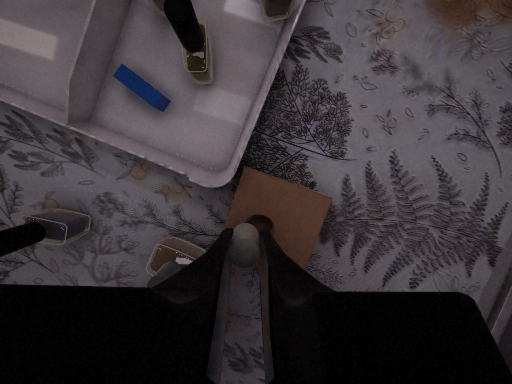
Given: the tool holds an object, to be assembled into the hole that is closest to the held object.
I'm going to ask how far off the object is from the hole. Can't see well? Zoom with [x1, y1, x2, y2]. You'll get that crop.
[190, 160, 310, 280]
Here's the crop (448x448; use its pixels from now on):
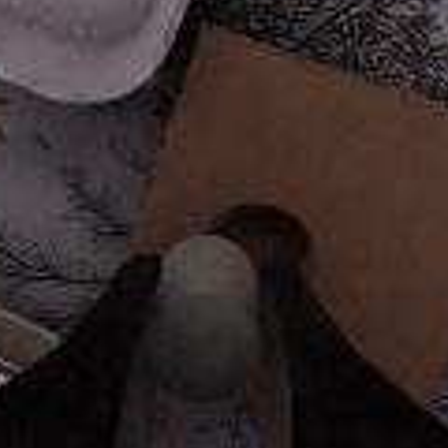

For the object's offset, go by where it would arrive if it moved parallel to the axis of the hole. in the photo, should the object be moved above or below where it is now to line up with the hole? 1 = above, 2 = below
2

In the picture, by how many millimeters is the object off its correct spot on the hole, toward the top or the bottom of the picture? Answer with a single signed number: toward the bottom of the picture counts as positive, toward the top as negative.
-2 mm

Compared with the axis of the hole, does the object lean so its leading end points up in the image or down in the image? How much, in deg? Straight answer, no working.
0°

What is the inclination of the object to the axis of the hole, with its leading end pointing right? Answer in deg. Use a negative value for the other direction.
1
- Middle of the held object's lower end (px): (206, 282)
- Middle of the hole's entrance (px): (256, 262)
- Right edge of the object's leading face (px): (255, 282)
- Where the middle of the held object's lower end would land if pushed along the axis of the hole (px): (207, 249)
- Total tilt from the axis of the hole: 1°
